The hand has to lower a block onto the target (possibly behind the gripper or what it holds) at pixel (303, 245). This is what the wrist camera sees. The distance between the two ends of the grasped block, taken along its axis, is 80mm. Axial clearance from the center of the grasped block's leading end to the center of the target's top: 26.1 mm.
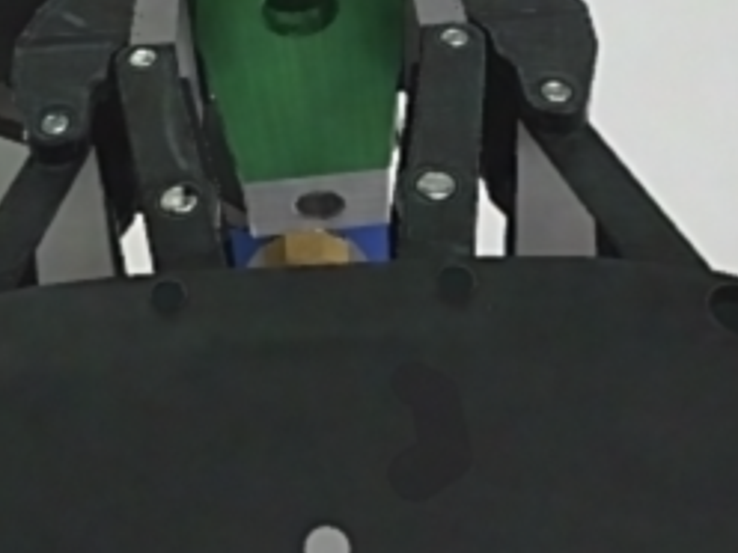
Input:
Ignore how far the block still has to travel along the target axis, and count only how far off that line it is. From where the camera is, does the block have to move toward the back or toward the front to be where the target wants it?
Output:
back
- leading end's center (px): (316, 187)
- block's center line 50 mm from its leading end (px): (297, 13)
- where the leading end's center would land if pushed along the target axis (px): (324, 258)
